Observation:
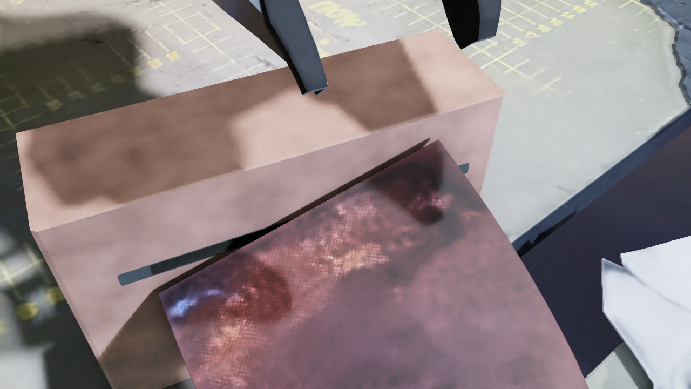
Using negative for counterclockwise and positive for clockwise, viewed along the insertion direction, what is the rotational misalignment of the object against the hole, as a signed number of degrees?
-17.2°
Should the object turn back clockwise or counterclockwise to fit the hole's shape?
clockwise
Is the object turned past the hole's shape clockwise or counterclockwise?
counterclockwise
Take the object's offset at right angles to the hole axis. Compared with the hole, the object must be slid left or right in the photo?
Right
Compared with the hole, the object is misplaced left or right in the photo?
Left
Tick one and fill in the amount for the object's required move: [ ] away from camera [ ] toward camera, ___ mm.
Away from camera, 6 mm
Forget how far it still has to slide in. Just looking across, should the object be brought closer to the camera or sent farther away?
farther away
